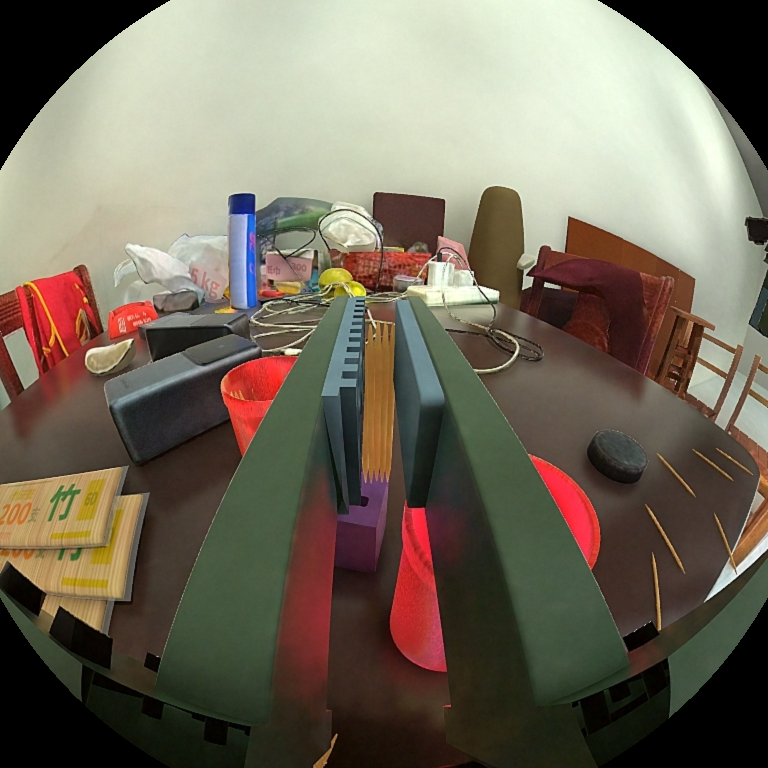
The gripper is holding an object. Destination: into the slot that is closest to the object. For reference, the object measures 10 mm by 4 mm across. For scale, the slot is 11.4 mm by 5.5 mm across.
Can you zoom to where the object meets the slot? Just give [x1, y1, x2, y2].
[240, 370, 400, 530]
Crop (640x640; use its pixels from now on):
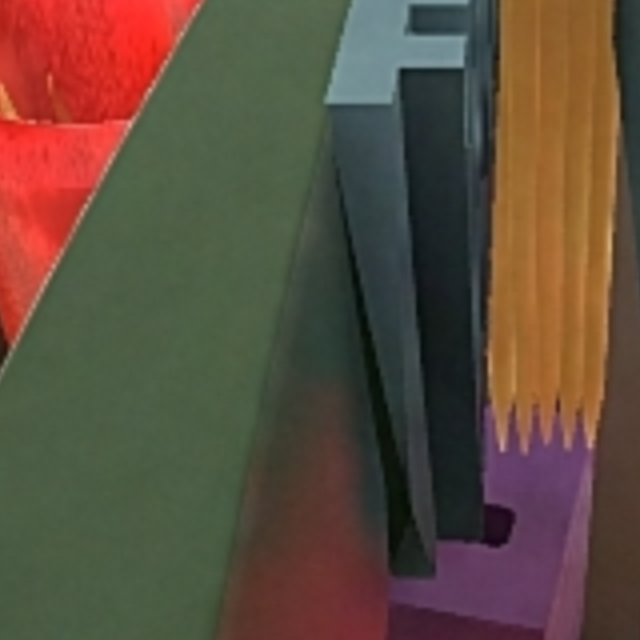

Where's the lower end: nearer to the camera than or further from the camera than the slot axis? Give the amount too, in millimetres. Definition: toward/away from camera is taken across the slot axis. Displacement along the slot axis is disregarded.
further, 1 mm

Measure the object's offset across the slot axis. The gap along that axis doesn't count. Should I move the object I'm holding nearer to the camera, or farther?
I should move it nearer.

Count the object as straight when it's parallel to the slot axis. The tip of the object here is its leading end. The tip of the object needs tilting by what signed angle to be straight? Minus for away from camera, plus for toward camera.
+4°

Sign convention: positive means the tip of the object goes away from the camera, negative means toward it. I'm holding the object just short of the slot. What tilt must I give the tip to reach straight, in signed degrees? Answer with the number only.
-4

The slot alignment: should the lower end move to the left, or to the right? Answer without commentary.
left

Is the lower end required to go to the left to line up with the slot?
yes

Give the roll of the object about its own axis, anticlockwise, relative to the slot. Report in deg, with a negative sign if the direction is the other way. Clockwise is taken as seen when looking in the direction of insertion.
17

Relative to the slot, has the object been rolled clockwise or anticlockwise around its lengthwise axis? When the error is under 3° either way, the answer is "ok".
anticlockwise
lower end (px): (545, 445)
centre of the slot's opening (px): (455, 519)
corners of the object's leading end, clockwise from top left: (497, 437), (589, 430), (593, 452), (500, 459)
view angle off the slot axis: 41°
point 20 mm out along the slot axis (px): (449, 370)
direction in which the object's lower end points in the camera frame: [-0.02, 0.86, 0.52]
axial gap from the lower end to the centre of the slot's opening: 10 mm
